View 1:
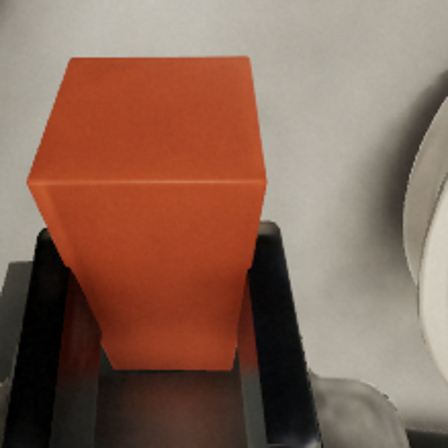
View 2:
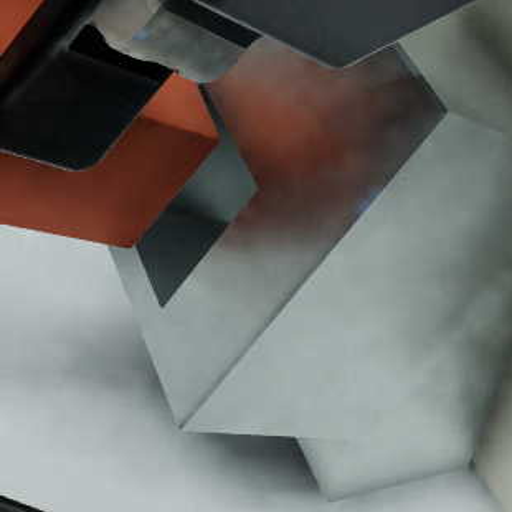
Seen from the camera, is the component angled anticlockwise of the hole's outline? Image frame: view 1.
No

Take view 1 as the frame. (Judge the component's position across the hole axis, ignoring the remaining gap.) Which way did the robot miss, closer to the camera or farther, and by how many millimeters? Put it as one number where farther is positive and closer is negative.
-3.1 mm

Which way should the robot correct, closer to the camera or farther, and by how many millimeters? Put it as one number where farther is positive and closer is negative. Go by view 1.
+3.1 mm

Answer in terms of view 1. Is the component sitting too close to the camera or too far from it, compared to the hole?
Too close

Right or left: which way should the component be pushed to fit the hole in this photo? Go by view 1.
It should be pushed to the left.
